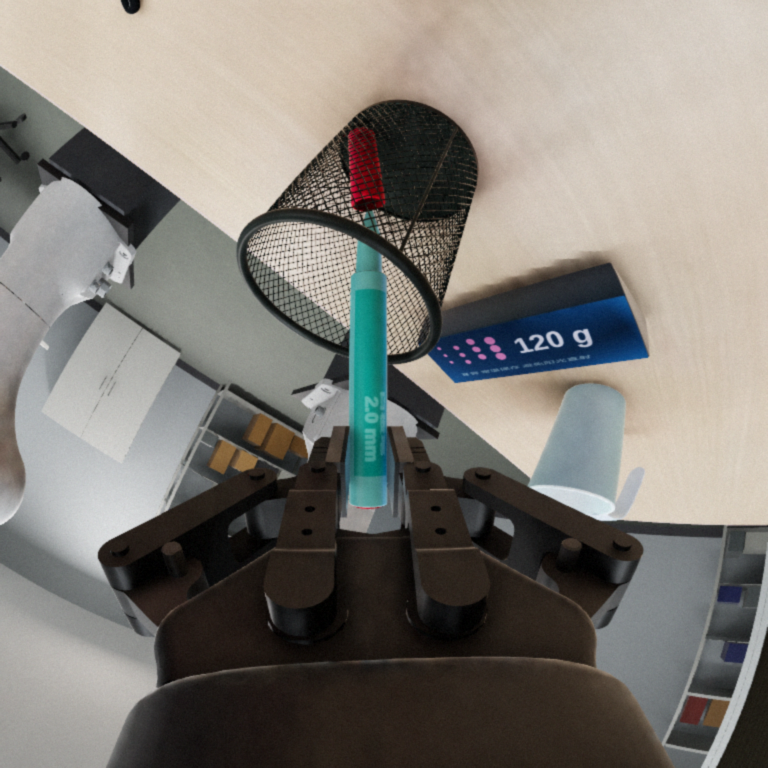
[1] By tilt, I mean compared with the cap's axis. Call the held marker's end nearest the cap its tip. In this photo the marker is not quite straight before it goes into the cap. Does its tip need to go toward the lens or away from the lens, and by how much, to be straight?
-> Toward the lens, 7°
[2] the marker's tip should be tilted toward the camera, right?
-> yes
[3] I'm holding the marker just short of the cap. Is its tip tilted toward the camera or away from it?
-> Away from the camera.
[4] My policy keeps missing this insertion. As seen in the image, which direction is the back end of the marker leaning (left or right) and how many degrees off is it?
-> Left, 6 degrees
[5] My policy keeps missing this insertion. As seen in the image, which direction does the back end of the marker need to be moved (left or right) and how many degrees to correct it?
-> Right, 6 degrees
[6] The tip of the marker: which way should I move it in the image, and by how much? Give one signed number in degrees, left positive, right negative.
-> 6°
